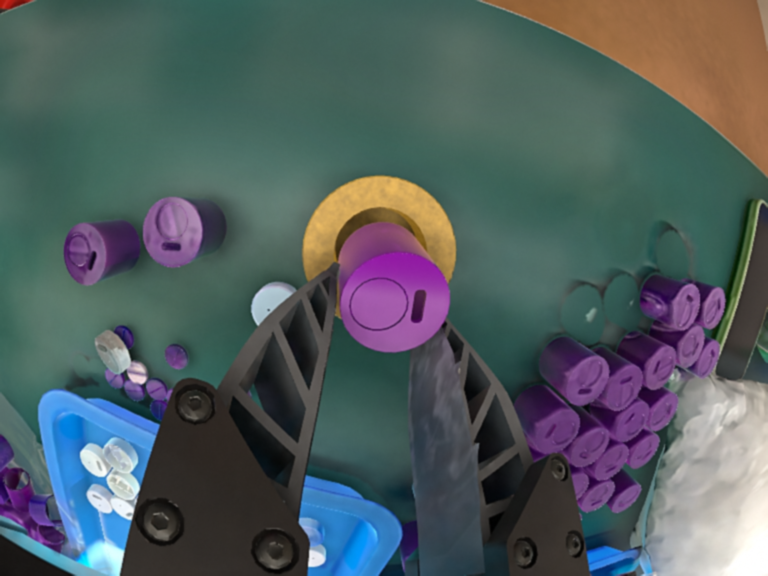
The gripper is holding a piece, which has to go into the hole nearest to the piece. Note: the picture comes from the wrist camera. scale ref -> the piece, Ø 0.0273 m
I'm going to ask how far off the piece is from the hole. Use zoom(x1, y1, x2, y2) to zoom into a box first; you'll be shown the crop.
zoom(270, 160, 480, 370)
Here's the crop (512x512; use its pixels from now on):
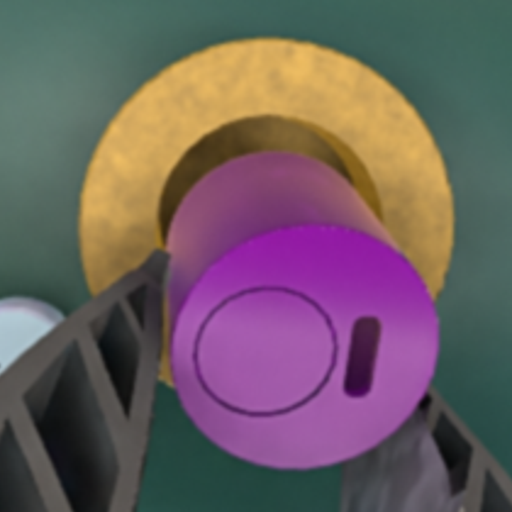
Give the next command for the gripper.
Swing the piece's back end 11 degrees toward the top of the picture, pivoting on its leading end. Move the piece 2.2 mm toward the top of the picture. Then guide it straight in.
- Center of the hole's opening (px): (270, 230)
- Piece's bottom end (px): (271, 252)
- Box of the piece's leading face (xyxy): [166, 151, 373, 346]
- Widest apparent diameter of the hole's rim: 229 px
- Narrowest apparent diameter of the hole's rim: 224 px
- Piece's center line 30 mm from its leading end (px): (307, 355)
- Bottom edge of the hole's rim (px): (270, 342)
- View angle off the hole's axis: 9 degrees
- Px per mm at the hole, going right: 7.3
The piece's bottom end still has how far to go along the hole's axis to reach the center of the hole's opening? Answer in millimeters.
Can't tell exactly from nearly end-on: probably 0 to 9 mm. A look from the side would settle it.
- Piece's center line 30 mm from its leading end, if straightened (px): (300, 298)
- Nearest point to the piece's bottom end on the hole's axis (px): (274, 235)
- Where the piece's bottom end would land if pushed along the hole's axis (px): (267, 246)
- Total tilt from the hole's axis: 11 degrees
